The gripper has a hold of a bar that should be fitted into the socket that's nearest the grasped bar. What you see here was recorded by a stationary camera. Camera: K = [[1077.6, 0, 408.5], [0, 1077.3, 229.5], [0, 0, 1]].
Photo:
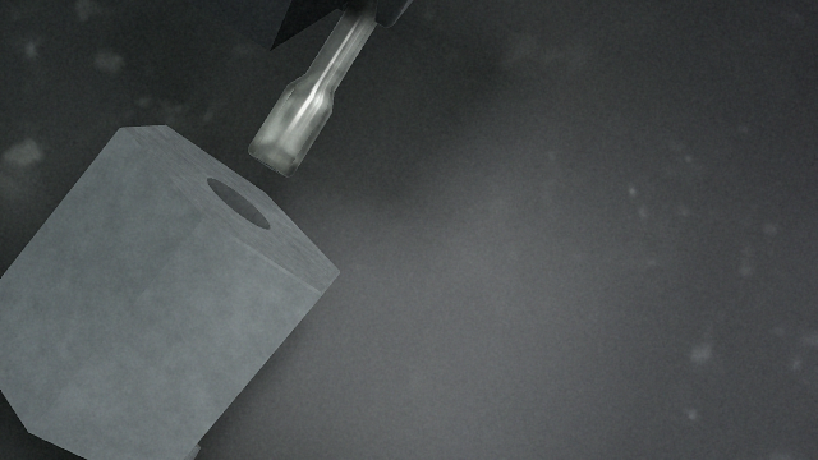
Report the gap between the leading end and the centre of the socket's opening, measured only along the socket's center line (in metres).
0.010 m
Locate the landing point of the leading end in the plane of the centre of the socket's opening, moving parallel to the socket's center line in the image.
[237, 202]
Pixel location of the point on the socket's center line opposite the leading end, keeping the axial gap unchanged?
[269, 166]
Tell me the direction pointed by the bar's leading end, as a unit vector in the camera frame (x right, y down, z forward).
[-0.52, 0.85, -0.06]
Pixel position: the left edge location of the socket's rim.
[207, 178]
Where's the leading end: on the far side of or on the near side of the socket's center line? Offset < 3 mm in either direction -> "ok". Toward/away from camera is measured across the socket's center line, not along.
ok
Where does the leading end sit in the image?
[267, 166]
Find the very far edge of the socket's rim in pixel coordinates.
[243, 197]
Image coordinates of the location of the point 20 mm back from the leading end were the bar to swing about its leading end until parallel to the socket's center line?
[326, 93]
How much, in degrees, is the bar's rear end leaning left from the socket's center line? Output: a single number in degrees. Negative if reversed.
7
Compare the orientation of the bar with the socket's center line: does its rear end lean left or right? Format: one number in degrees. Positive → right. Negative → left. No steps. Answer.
-7
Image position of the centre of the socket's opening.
[238, 203]
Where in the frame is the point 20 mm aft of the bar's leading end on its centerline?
[317, 87]
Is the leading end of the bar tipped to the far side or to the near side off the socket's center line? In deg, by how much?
near side, 12 degrees
